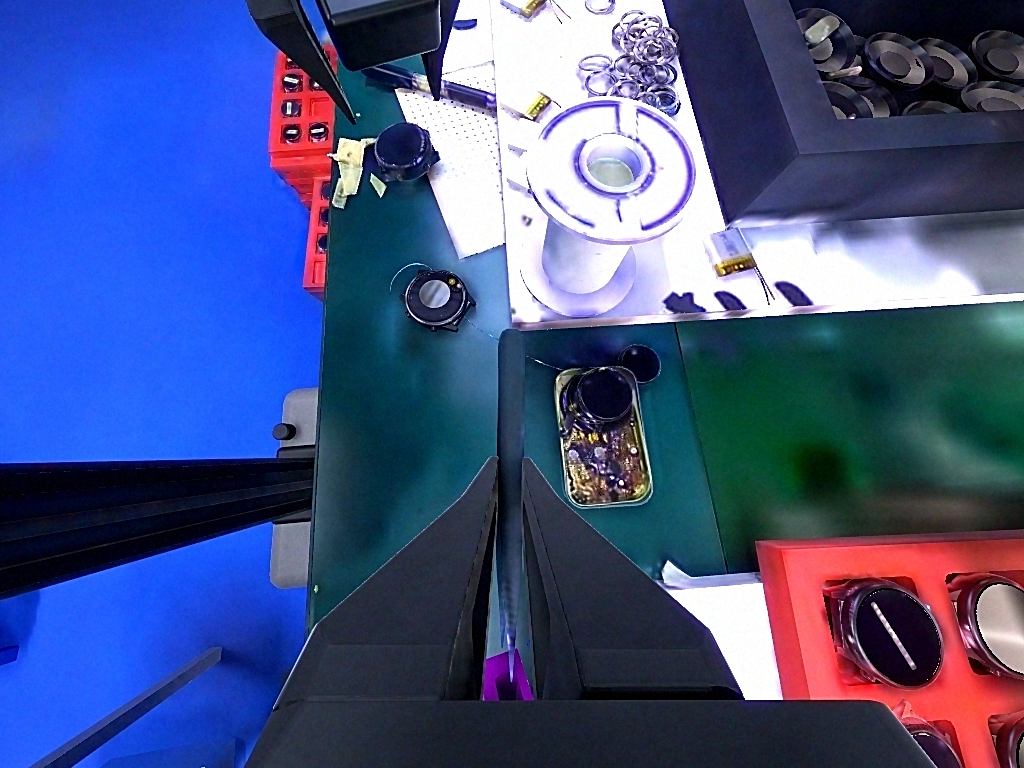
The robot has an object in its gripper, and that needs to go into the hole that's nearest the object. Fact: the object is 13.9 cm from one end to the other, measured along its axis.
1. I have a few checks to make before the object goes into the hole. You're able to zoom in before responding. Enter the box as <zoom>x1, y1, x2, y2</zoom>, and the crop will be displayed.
<zoom>430, 528, 670, 768</zoom>
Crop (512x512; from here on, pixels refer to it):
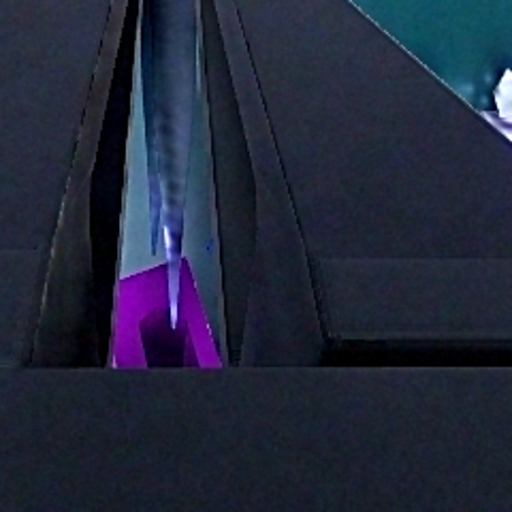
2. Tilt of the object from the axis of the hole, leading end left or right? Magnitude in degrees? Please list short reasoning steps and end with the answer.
Leading end at [163, 288]
50 mm back along its center line: [167, 67]
If it were straight, that would be at [171, 90]
The difference has a component of 5.6 px left
At about 5.56 px/mm, that's 5.6 / 5.56 = 1.0 mm
Its rear end leans asin(1.0 / 50) = 1° that way, so its leading end points right
Final answer: 1° right
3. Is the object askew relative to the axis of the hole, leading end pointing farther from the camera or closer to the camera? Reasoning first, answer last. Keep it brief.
If it were straight, the object would be seen about 31° from end-on
It's seen about 37° from end-on
Its rear end leans 37 - 31 = 6° farther from the camera, so its leading end points closer to the camera
Final answer: closer
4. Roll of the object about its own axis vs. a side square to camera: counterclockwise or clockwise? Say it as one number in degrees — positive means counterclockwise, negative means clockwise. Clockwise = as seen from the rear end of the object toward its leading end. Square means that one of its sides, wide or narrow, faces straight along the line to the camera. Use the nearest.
18
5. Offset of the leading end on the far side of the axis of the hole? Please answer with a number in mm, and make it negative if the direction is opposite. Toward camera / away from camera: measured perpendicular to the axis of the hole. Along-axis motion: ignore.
5.9
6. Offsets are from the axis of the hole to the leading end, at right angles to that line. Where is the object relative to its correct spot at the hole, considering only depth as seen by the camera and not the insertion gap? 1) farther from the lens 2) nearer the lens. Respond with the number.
1
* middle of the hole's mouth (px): [172, 360]
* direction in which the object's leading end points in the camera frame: [-0.02, 0.98, 0.19]
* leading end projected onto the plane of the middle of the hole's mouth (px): [162, 323]
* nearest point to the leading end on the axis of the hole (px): [173, 325]
